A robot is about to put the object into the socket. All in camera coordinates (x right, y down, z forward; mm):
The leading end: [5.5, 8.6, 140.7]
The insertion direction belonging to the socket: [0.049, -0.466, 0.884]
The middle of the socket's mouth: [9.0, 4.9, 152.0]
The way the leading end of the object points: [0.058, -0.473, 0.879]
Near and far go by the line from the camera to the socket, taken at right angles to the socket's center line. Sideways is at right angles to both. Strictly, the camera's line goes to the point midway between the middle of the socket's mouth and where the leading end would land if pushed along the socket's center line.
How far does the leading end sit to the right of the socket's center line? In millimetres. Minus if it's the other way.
-2.9

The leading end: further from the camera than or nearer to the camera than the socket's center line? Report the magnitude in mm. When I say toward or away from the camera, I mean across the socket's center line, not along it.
nearer, 2.0 mm

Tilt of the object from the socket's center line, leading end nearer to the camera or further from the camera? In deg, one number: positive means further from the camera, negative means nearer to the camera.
-0.5

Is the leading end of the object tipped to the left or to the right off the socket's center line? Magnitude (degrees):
right, 0.6°
